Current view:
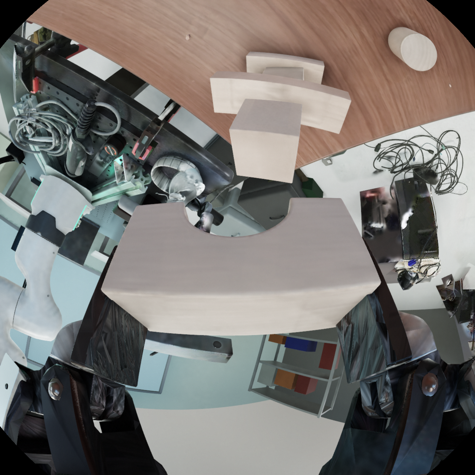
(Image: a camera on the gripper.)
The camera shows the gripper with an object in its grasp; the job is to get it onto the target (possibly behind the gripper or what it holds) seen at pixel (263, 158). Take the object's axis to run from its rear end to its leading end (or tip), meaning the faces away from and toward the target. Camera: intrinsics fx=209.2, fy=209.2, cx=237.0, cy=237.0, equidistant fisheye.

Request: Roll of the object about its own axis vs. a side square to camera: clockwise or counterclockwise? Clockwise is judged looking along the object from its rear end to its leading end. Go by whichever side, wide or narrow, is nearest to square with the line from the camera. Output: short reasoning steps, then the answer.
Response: Across its leading end, its midline runs from [151, 237] to [329, 231]
Square to the camera, that would run from [150, 235] to [329, 233]
So it's rolled about 2° counterclockwise
Answer: Counterclockwise
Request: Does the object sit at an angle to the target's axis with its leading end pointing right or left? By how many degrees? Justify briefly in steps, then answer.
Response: Leading end at [239, 233]
20 mm back along its center line: [240, 290]
If it were straight, that would be at [222, 294]
The difference has a component of 15.5 px right
At about 3.62 px/mm, that's 15.5 / 3.62 = 4.3 mm
Its rear end leans asin(4.3 / 20) = 12° that way, so its leading end points left
Answer: Left, 12°
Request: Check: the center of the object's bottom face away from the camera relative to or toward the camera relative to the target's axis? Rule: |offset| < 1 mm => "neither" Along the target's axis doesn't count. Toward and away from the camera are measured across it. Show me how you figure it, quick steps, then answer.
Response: Leading end at [239, 233], target at [263, 158]
Gap along the axis ≈ 41.8 mm
Pushed straight on, it lands at [264, 148]
Its miss has a component of 10.2 px toward the camera
Scale that way ≈ 1.63 px/mm
Offset = 10.2 / 1.63 = 6.3 mm
Answer: Toward
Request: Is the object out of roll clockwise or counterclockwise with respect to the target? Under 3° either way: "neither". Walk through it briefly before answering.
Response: Across its leading end, its midline runs from [151, 237] to [329, 231]
Matched to the target, that would run from [151, 238] to [330, 229]
So it's rolled about 1° clockwise
Answer: neither
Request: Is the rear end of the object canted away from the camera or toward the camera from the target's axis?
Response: Toward
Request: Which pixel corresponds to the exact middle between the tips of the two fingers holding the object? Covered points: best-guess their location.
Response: [240, 251]
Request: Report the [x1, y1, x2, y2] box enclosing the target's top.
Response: [227, 128, 300, 184]
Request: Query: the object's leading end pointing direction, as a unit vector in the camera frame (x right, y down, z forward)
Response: [0.00, -0.75, 0.66]
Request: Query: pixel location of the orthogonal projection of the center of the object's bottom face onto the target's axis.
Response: [240, 241]
